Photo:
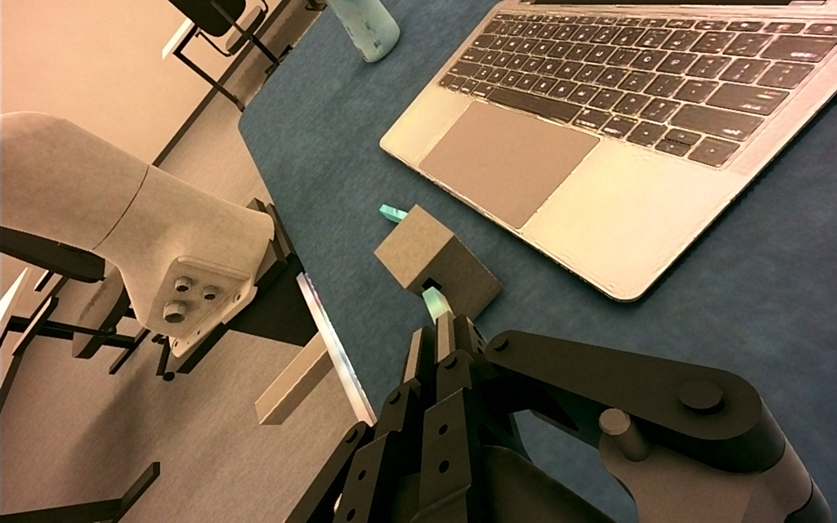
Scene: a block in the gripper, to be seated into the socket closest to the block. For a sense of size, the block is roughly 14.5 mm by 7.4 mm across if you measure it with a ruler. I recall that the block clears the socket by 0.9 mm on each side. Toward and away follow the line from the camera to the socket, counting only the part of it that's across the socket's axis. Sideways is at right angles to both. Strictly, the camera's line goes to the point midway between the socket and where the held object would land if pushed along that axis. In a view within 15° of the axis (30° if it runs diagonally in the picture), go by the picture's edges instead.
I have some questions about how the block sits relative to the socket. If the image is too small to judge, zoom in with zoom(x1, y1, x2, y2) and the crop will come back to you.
zoom(370, 240, 470, 340)
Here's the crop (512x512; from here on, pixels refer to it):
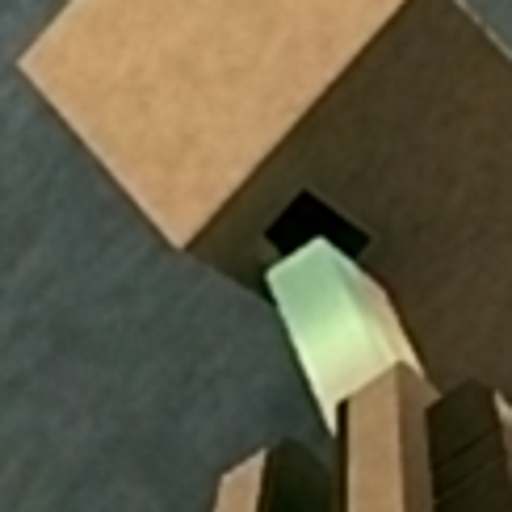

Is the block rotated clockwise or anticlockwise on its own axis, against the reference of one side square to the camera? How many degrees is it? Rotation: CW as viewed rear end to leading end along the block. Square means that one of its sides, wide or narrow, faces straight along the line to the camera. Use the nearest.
15.9 deg anticlockwise

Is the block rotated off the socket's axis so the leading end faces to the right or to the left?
Right

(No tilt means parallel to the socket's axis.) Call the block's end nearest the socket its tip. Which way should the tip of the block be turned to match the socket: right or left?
Left

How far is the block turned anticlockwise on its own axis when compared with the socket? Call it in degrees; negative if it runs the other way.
-2.9

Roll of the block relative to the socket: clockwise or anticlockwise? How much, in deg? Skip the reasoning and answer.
2.9 deg clockwise

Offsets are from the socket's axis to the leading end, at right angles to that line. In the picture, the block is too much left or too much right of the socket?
Too much left

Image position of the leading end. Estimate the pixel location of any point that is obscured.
x=324, y=280

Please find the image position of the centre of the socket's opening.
x=312, y=244

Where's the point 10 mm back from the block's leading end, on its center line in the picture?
x=357, y=352

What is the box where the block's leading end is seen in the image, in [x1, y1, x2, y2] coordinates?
[263, 234, 382, 323]

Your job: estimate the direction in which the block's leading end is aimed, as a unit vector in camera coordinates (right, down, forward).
[-0.31, -0.68, 0.67]

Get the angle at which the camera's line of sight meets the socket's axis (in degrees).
54.4

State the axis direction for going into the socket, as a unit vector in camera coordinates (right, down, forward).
[-0.54, -0.54, 0.65]

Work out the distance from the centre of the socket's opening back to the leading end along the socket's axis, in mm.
5.3

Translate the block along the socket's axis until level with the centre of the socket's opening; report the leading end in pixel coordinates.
x=297, y=251

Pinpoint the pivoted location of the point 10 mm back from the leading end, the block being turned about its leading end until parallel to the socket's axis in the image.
x=379, y=338
